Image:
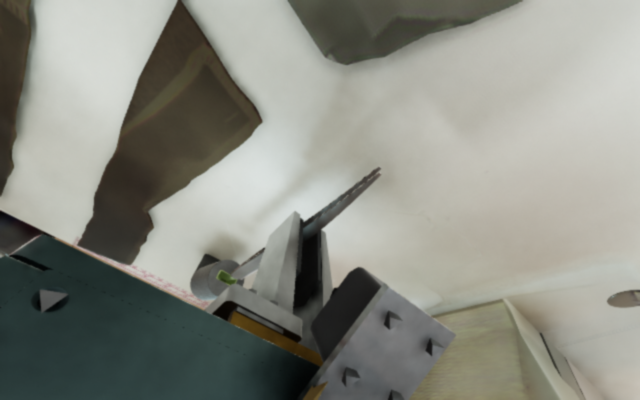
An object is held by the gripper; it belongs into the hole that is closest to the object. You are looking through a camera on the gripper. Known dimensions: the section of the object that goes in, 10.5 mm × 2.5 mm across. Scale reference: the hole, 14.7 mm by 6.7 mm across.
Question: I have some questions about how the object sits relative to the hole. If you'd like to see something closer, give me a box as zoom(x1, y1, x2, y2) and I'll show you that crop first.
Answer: zoom(180, 240, 280, 340)
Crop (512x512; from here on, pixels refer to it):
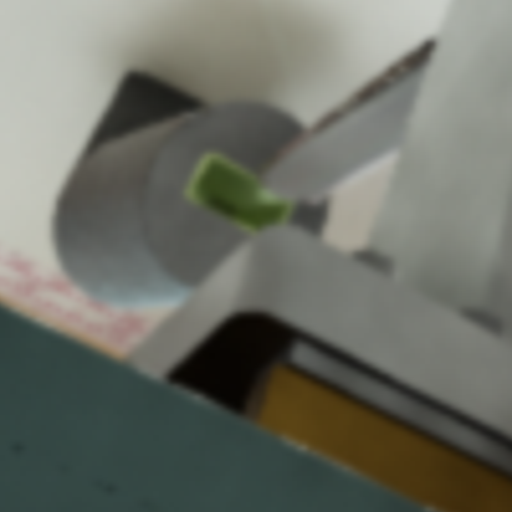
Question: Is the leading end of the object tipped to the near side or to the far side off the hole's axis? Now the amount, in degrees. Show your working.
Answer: Leading end at (273, 194)
30 mm back along its center line: (374, 124)
If it were straight, that would be at (365, 174)
The difference has a component of 19.2 px to the far side
At about 6.92 px/mm, that's 19.2 / 6.92 = 2.8 mm
Its rear end leans asin(2.8 / 30) = 5° that way, so its leading end points to the near side
Answer: 5° to the near side
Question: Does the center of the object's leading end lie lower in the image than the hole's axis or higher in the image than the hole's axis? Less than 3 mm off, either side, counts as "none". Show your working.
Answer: Leading end at (273, 194), hole at (241, 197)
Gap along the axis ≈ 12.7 mm
Pushed straight in, it lands at (240, 201)
Its miss has a component of 3.5 px toward the bottom of the picture
Scale that way ≈ 6.61 px/mm
Offset = 3.5 / 6.61 = 0.5 mm
Answer: none
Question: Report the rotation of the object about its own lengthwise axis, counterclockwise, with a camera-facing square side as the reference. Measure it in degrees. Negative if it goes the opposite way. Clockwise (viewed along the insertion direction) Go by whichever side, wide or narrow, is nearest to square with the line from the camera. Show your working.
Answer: Across its leading end, its midline runs from (253, 183) to (293, 204)
Square to the camera, that would run from (261, 175) to (286, 213)
So it's rolled about 30° counterclockwise
Answer: 30
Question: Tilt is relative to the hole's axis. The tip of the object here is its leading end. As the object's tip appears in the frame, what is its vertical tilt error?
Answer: Tip tilted down
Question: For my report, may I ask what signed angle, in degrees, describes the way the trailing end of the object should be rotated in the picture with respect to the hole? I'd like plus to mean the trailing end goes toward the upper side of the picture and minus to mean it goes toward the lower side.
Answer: -12°
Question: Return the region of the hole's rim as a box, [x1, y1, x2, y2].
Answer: [189, 155, 290, 239]
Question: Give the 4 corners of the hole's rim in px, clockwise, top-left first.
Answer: (211, 155), (290, 199), (270, 239), (189, 195)
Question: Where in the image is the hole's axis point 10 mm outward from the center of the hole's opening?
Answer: (267, 191)
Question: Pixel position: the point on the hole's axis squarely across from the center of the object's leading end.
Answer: (274, 190)
